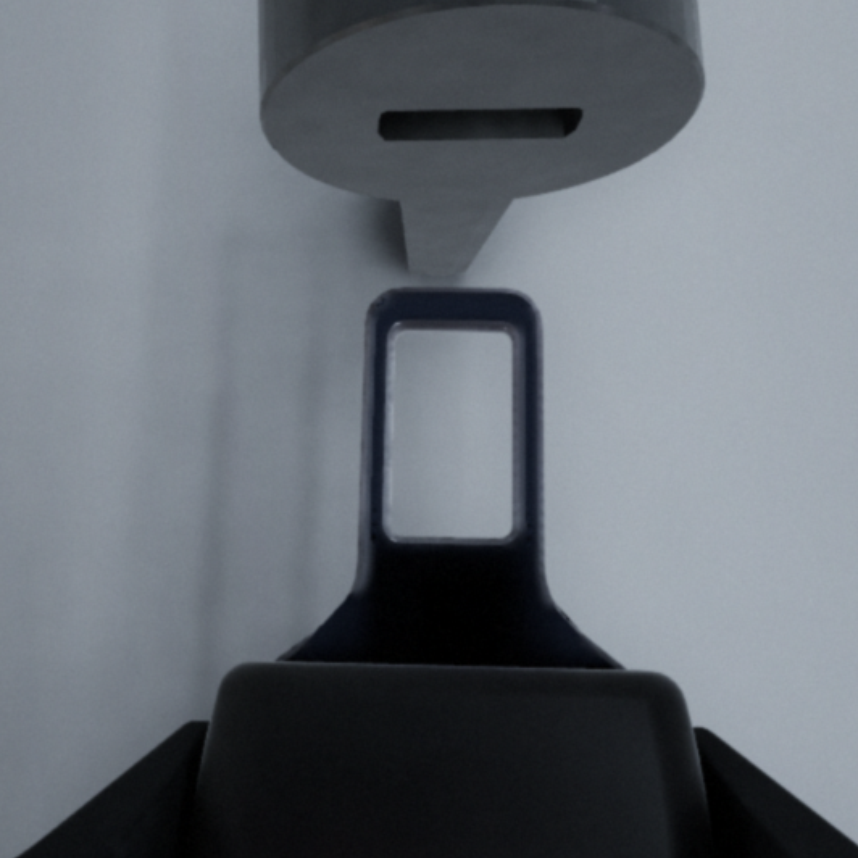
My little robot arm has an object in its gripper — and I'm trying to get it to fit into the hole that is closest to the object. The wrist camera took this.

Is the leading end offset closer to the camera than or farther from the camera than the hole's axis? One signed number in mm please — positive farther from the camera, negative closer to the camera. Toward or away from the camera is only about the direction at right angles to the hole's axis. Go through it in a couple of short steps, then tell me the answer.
Leading end at (453, 289), hole at (479, 125)
Gap along the axis ≈ 24.1 mm
Pushed straight in, it lands at (444, 90)
Its miss has a component of 37.3 px closer to the camera
Scale that way ≈ 3.76 px/mm
Offset = 37.3 / 3.76 = 9.9 mm
Final answer: -9.9
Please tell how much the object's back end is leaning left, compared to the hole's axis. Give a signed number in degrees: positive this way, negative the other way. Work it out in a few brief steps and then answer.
Leading end at (453, 289)
50 mm back along its center line: (448, 754)
If it were straight, that would be at (476, 750)
The difference has a component of 27.3 px left
At about 9.66 px/mm, that's 27.3 / 9.66 = 2.8 mm
Its back end leans asin(2.8 / 50) = 3° that way, so its leading end points right
Final answer: +3
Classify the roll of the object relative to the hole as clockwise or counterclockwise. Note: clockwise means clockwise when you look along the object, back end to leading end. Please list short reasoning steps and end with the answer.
Across its leading end, its midline runs from (375, 288) to (532, 290)
Matched to the hole, that would run from (375, 286) to (531, 292)
So it's rolled about 5° counterclockwise
Final answer: counterclockwise
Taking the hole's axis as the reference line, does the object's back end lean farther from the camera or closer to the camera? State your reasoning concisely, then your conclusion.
Leading end at (453, 289)
50 mm back along its center line: (448, 754)
If it were straight, that would be at (476, 750)
The difference has a component of 4.7 px closer to the camera
At about 1.75 px/mm, that's 4.7 / 1.75 = 2.7 mm
Its back end leans asin(2.7 / 50) = 3° that way, so its leading end points farther from the camera
Final answer: closer
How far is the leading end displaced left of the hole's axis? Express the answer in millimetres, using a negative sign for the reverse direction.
+4.0
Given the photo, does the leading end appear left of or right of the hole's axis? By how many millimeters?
4.0 mm left
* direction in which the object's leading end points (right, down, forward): [0.02, -0.98, 0.21]
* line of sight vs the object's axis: 71°
